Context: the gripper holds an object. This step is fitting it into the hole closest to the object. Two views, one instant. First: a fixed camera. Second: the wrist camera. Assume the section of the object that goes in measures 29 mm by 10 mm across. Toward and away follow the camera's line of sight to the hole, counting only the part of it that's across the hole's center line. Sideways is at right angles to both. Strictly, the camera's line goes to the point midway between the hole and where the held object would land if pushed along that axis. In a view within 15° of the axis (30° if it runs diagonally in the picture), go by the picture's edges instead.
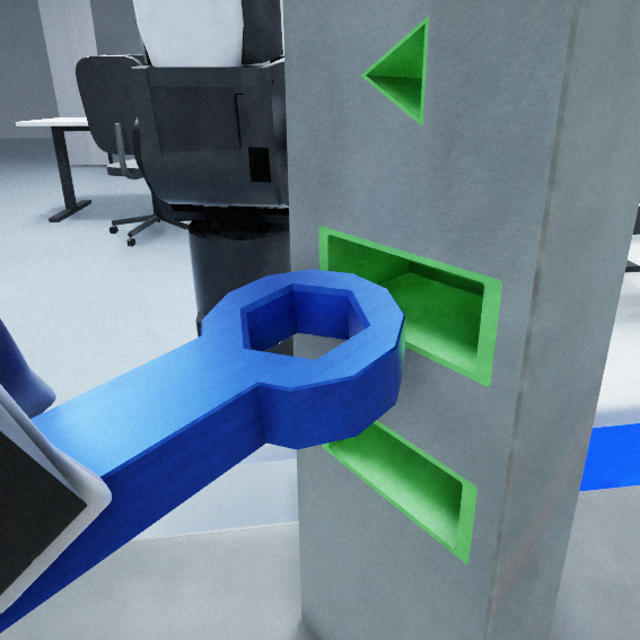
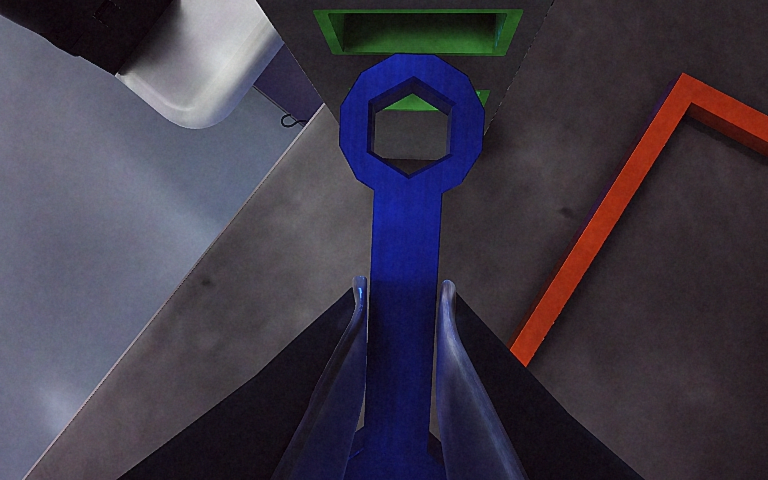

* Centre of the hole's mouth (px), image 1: [392, 295]
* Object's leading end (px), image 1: [370, 305]
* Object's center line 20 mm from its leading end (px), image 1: [275, 361]
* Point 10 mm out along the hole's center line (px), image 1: [352, 312]
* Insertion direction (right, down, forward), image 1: [0.73, -0.21, 0.65]
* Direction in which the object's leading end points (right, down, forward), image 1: [0.72, -0.31, 0.61]
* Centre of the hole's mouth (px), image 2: [416, 34]
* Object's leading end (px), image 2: [414, 61]
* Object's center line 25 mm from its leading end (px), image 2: [408, 182]
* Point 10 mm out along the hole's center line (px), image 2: [413, 82]
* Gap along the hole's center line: 5.7 mm
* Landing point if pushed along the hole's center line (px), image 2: [415, 35]
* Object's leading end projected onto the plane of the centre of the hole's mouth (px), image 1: [392, 296]

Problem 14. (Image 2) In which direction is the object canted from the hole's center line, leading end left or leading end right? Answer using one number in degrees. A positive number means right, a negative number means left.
-0.4

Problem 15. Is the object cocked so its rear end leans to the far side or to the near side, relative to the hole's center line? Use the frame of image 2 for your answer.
Far side

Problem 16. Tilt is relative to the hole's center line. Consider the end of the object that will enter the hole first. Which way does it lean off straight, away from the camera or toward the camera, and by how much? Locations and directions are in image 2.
Toward the camera, 6.5°

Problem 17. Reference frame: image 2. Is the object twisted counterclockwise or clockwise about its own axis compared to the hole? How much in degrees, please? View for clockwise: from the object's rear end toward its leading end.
3.1 deg clockwise

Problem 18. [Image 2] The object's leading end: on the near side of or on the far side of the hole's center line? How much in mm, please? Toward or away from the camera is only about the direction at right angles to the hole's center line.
0.2 mm to the far side

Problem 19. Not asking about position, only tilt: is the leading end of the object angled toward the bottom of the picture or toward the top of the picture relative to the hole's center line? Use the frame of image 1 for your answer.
Up
